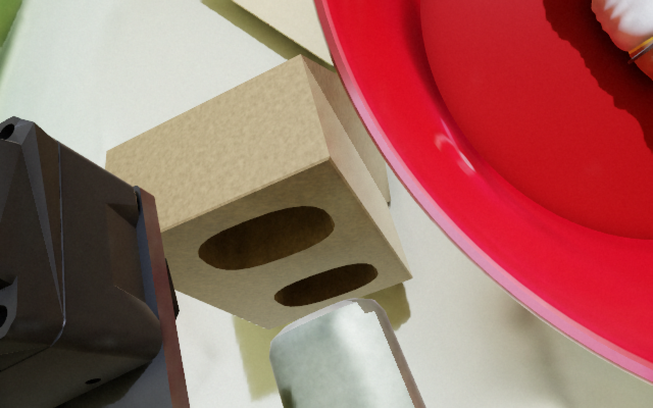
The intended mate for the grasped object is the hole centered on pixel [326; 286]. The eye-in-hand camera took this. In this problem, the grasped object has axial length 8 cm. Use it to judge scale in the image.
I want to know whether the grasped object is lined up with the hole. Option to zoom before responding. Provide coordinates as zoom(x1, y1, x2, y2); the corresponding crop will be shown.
zoom(90, 58, 440, 408)
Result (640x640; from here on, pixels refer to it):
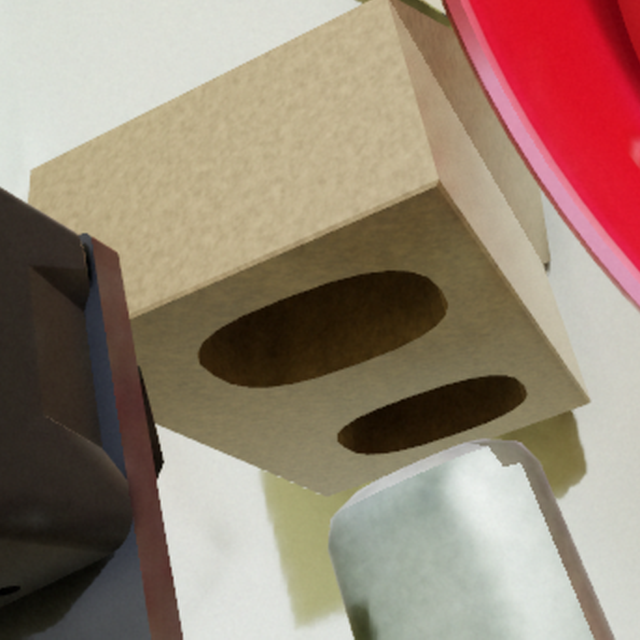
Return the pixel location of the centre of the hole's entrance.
(432, 417)
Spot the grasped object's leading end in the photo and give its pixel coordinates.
(422, 469)
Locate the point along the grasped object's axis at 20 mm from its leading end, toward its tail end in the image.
(457, 566)
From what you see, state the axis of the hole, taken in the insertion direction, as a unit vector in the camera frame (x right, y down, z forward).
[-0.21, -0.82, 0.54]
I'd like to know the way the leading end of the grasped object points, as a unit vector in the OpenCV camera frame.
[-0.35, -0.84, 0.41]
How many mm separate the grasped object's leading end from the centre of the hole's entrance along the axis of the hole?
18.8 mm
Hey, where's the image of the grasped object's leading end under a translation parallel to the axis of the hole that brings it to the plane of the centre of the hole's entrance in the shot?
(404, 387)
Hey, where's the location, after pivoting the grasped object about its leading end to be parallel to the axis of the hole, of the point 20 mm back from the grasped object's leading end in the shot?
(443, 569)
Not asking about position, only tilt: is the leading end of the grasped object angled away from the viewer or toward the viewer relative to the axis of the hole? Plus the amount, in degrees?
8 degrees toward
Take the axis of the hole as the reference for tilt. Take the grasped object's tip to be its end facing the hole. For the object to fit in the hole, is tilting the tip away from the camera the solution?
Yes
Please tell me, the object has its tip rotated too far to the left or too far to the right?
Too far to the left.
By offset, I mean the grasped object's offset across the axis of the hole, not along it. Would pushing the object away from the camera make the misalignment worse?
No
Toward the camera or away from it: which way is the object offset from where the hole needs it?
Toward
